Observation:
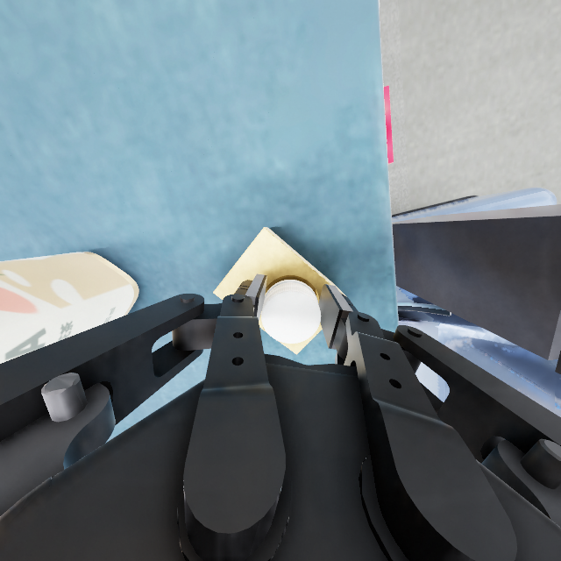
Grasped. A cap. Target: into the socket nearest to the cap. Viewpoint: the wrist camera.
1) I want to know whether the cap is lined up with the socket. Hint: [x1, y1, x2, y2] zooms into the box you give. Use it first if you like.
[230, 250, 350, 370]
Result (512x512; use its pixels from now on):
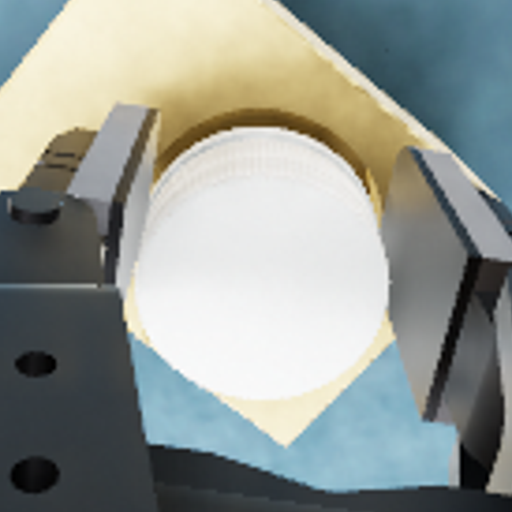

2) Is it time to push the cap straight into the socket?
Yes. It's lined up and straight, so slide it straight in.

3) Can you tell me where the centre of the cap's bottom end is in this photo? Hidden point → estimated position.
[258, 237]

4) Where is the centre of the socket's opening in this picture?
[258, 228]

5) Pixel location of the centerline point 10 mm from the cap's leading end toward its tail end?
[260, 265]

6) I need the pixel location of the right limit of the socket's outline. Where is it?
[382, 215]

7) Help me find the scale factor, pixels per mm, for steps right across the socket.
6.0

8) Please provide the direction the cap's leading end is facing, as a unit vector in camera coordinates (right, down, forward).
[0.02, -0.29, 0.96]

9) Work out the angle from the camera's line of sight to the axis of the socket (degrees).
22°

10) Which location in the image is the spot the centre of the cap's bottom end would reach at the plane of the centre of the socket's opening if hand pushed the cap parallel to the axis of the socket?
[257, 229]

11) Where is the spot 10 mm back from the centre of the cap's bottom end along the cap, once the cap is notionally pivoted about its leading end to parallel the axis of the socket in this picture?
[261, 263]

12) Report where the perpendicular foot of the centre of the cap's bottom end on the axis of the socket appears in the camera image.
[259, 236]
